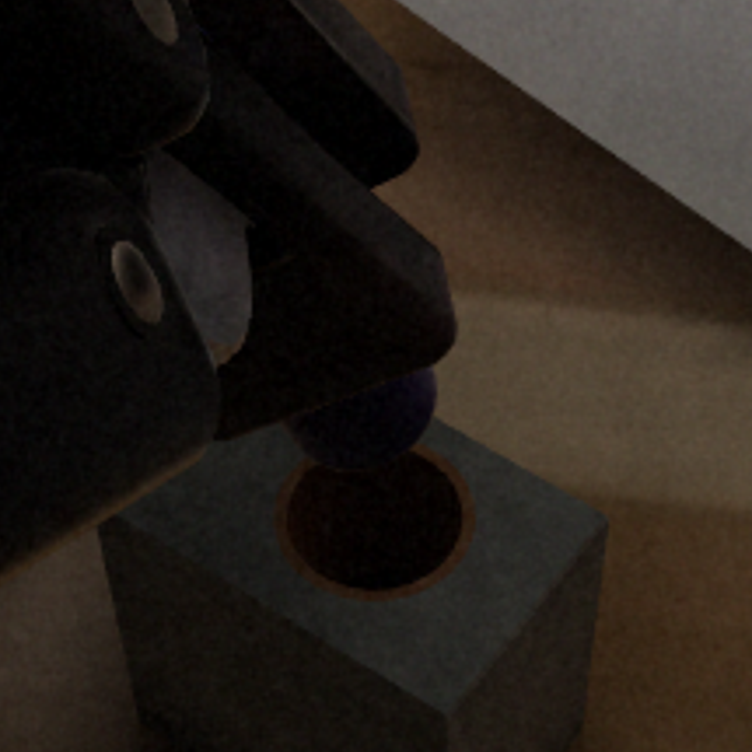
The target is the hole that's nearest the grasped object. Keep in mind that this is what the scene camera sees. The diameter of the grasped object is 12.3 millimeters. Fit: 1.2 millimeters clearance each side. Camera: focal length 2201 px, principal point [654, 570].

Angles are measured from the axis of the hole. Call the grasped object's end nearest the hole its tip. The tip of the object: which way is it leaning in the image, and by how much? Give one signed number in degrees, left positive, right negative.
-17°
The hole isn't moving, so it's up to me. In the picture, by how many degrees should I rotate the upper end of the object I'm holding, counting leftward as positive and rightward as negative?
-17°
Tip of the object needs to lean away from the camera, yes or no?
No
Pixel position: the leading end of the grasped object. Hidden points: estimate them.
[364, 403]
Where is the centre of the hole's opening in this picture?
[375, 516]
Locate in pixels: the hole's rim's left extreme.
[286, 518]
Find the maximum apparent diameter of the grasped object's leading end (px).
156 px
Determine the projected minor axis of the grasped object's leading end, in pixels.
133 px
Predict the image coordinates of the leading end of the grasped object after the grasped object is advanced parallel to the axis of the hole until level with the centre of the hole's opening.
[368, 515]
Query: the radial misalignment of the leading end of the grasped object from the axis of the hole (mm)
1 mm
